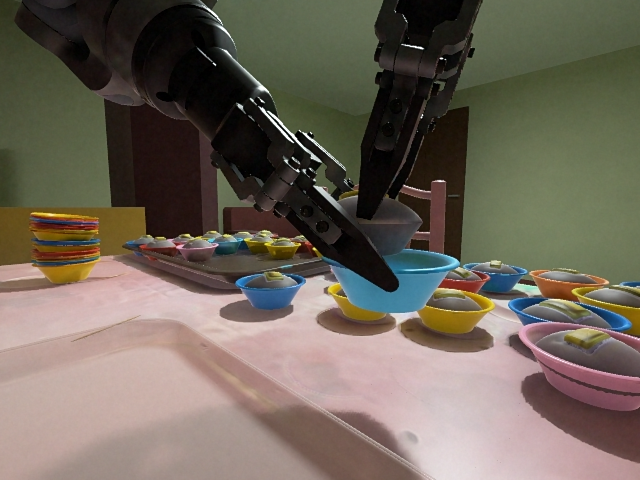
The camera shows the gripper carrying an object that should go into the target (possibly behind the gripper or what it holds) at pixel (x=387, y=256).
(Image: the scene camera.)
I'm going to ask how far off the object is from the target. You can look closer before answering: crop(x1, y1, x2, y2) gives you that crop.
crop(270, 120, 570, 420)
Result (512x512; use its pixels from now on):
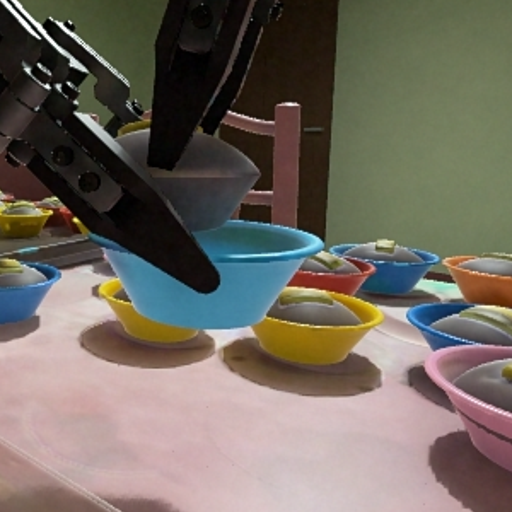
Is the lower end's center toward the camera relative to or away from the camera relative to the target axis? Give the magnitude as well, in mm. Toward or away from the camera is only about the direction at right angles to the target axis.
Can't tell exactly from this view: somewhere between 0 mm and 15 mm away. I'd look again from closer, or from another side.
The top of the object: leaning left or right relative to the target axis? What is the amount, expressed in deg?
0 degrees
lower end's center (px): (162, 224)
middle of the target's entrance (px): (200, 233)
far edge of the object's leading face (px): (164, 217)
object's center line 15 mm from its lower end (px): (163, 181)
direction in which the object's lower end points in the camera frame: [-0.01, 0.99, 0.11]
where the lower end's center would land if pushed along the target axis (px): (162, 231)
